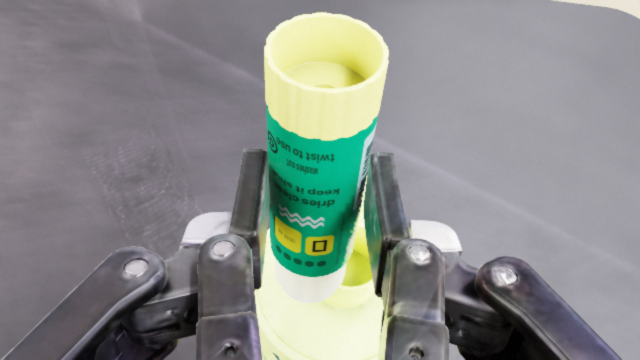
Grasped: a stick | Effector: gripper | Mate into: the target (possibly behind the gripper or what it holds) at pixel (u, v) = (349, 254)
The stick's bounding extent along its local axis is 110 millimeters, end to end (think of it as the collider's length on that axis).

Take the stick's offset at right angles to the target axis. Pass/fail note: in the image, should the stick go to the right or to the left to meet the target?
To the right
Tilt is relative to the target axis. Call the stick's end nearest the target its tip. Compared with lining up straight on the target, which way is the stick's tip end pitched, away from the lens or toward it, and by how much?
Toward the lens, 10°
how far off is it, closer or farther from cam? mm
closer, 15.6 mm
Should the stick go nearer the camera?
No
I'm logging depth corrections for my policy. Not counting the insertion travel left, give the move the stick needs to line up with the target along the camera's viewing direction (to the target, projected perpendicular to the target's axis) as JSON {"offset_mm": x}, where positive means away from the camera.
{"offset_mm": 15.6}
